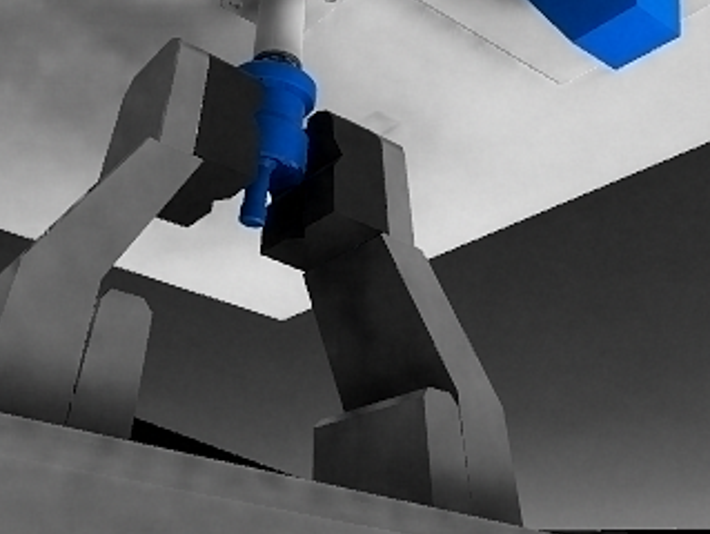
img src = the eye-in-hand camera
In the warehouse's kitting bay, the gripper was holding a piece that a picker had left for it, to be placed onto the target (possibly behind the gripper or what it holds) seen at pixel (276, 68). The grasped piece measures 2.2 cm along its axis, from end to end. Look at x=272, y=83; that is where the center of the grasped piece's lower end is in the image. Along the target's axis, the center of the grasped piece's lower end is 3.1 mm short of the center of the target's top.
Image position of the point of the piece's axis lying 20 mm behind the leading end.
x=253, y=208
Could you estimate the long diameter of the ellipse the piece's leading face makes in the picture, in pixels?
90 px
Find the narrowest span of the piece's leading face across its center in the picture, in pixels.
46 px
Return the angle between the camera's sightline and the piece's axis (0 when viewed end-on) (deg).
60°
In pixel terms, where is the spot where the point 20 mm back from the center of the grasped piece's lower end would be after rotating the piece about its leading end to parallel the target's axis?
x=261, y=204
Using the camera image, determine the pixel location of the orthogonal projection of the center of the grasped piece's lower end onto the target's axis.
x=275, y=84
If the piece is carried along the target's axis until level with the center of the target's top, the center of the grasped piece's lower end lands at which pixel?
x=273, y=67
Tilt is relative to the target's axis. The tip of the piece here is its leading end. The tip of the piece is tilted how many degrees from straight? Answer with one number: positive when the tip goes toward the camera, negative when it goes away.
+5°
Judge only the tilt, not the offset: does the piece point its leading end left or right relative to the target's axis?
Right
